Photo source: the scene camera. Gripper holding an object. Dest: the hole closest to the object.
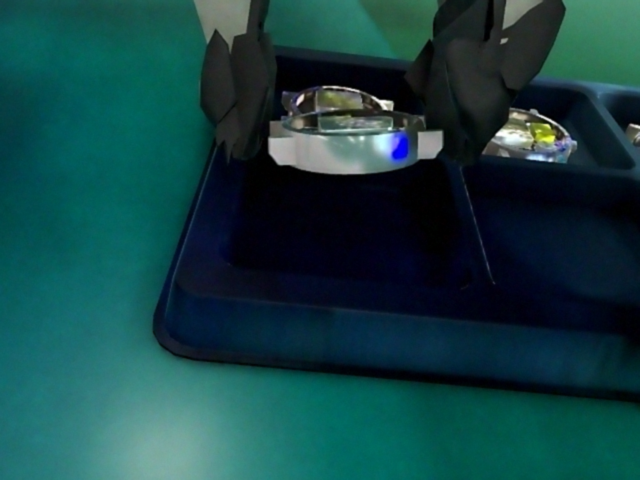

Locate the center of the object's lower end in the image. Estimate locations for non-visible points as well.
(352, 158)
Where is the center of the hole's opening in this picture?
(346, 202)
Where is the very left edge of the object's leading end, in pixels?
(283, 159)
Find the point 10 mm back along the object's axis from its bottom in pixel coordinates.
(351, 120)
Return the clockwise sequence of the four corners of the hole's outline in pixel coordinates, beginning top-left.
(249, 135), (442, 156), (475, 290), (216, 264)
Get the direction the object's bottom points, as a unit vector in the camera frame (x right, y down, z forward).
[0.03, 0.93, 0.36]
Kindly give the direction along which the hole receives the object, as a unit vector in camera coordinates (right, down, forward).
[-0.11, 0.78, 0.61]
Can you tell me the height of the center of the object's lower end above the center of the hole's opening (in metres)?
0.0147 m
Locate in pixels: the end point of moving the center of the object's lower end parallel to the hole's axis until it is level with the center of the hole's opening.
(344, 205)
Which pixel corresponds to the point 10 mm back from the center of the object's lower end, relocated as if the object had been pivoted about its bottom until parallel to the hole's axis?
(357, 124)
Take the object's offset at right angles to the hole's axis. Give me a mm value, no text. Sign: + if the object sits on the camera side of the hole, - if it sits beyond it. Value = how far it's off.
1.4
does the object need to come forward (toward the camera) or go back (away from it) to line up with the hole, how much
back, 1.4 mm
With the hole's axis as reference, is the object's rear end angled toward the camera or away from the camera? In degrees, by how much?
Away, 15.9°
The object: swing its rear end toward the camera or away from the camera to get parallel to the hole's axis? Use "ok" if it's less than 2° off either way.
Toward
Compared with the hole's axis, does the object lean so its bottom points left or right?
Right
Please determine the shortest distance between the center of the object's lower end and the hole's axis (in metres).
0.0014 m
